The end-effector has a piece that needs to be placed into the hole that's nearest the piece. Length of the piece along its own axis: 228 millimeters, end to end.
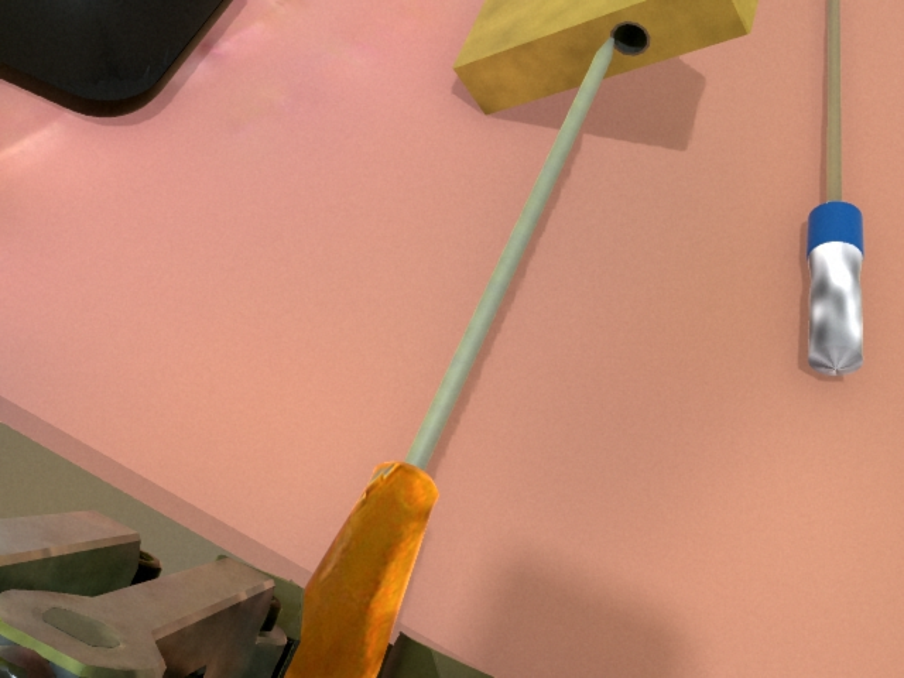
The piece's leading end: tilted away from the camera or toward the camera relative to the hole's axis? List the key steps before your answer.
If it were straight, the piece would be seen about 39° from end-on
It's seen about 37° from end-on
Its back end leans 39 - 37 = 2° toward the camera, so its leading end points away from the camera
Answer: Away
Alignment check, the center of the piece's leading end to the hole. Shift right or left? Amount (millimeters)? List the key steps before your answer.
Leading end at [611, 39], hole at [630, 38]
Gap along the axis ≈ 3.6 mm
Pushed straight in, it lands at [614, 31]
Its miss has a component of 17.1 px left
Scale that way ≈ 3.81 px/mm
Offset = 17.1 / 3.81 = 4.5 mm
Answer: Right, 4.5 mm
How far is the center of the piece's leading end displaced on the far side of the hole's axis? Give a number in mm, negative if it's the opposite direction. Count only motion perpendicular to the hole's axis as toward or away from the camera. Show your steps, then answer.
Leading end at [611, 39], hole at [630, 38]
Gap along the axis ≈ 3.6 mm
Pushed straight in, it lands at [614, 31]
Its miss has a component of 2.0 px toward the camera
Scale that way ≈ 3.16 px/mm
Offset = 2.0 / 3.16 = 0.6 mm
Answer: -0.6
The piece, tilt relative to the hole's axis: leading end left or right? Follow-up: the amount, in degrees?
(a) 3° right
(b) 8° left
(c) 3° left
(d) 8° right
a
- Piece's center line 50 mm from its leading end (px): [553, 163]
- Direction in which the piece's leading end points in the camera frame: [0.36, -0.75, 0.56]
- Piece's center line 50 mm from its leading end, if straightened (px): [562, 172]
